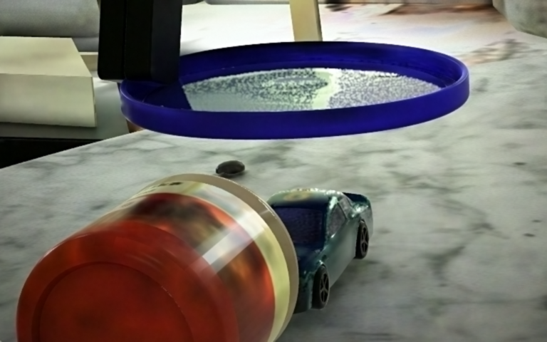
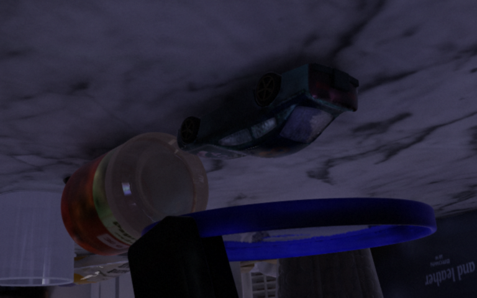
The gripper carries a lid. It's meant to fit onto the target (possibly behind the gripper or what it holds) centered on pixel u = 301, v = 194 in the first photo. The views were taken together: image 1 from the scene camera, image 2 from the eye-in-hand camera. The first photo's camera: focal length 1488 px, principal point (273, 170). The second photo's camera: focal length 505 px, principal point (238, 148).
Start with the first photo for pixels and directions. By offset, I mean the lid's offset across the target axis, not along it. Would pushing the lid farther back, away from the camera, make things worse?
Yes
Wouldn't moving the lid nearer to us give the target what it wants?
Yes
